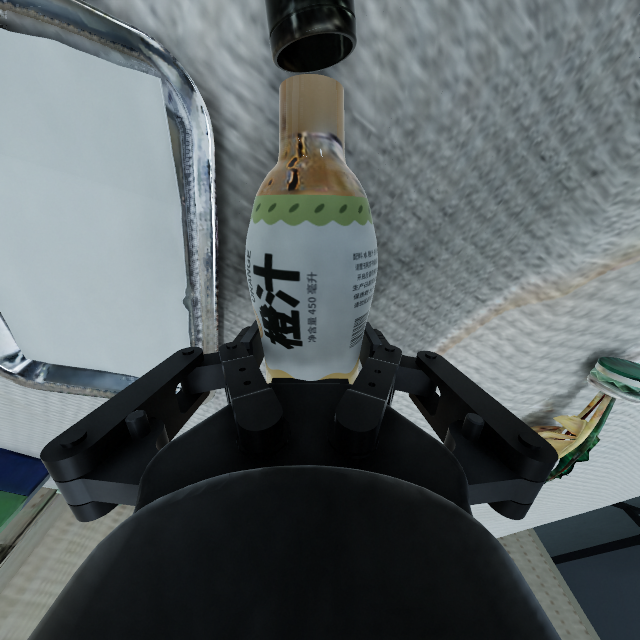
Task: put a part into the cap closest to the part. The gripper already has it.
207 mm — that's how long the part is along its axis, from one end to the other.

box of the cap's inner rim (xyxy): [277, 32, 352, 72]

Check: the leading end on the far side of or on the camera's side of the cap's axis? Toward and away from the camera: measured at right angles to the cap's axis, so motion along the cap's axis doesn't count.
far side

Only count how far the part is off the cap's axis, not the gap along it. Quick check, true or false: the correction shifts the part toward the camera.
True
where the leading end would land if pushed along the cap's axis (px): (308, 59)
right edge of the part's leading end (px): (344, 91)
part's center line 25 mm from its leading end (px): (312, 165)
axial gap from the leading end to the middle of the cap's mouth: 9 mm
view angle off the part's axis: 70.6°
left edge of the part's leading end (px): (279, 91)

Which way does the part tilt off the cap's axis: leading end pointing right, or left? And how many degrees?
8.5° right
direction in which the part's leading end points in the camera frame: [0.01, -0.90, -0.44]
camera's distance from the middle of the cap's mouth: 13.0 cm

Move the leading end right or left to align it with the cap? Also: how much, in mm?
3 mm right

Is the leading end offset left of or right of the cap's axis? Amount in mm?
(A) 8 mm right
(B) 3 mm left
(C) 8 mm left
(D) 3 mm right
B
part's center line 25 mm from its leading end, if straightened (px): (320, 165)

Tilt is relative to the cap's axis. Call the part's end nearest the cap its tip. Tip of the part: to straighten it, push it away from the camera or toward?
Toward
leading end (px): (311, 91)
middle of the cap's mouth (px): (314, 55)
